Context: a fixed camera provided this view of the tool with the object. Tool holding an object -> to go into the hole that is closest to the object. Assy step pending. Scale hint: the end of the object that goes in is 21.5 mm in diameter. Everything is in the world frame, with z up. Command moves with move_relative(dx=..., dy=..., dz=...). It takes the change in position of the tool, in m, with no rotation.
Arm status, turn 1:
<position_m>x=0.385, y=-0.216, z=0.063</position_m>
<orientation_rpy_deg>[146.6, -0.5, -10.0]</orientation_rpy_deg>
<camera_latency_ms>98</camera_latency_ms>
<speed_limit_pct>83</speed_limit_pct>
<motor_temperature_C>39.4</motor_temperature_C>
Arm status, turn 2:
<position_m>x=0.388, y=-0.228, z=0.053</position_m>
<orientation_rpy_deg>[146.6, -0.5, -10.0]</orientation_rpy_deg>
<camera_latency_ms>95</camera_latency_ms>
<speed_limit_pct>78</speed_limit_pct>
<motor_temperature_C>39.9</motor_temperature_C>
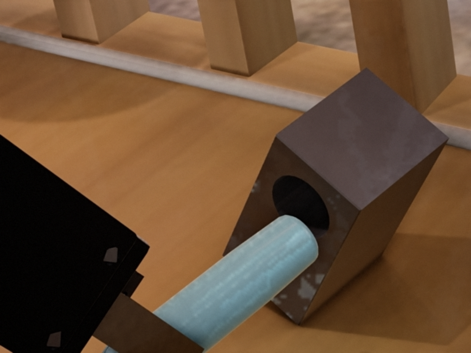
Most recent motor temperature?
39.9 C
